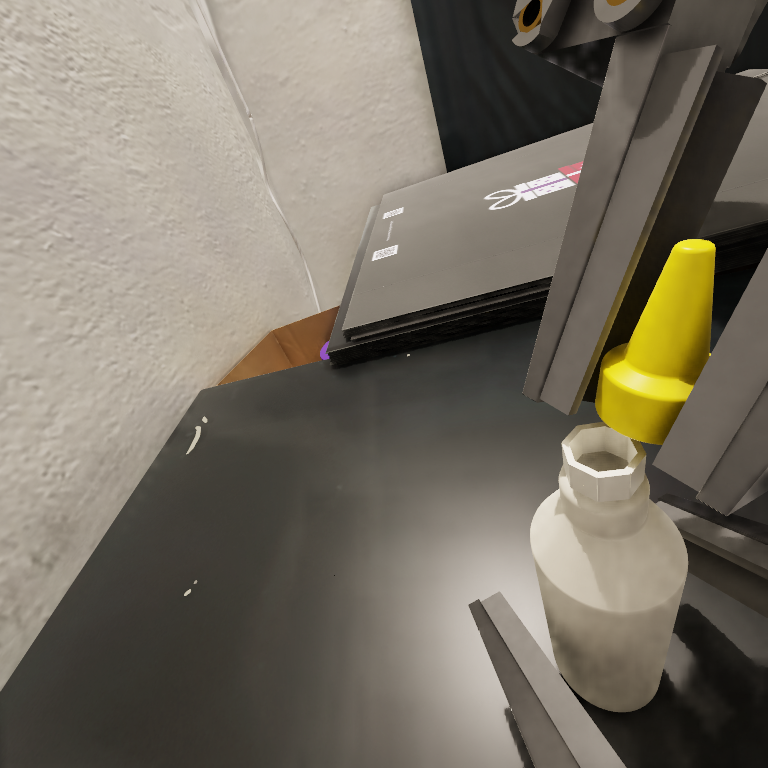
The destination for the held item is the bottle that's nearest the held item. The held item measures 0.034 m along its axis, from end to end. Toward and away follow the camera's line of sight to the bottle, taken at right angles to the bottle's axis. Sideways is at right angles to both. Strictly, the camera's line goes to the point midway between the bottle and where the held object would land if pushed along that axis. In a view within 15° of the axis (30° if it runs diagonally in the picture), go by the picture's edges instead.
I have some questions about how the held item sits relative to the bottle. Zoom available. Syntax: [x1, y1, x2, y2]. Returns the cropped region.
[368, 160, 768, 560]
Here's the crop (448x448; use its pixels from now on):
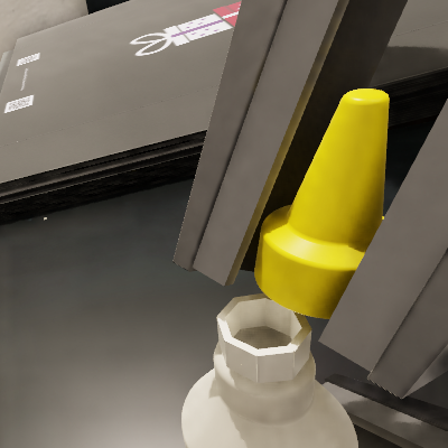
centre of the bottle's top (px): (261, 322)
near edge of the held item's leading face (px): (317, 320)
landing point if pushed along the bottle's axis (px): (314, 299)
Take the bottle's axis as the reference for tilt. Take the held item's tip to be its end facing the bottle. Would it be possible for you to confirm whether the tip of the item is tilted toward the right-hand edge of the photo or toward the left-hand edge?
It is tilted toward the left-hand edge.
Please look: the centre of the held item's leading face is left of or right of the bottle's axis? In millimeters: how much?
right, 8 mm
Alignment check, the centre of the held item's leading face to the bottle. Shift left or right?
left
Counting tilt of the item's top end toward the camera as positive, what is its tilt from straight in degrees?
-5°
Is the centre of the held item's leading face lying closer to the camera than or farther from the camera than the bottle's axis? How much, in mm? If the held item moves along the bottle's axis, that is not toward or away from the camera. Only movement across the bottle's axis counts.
farther, 7 mm
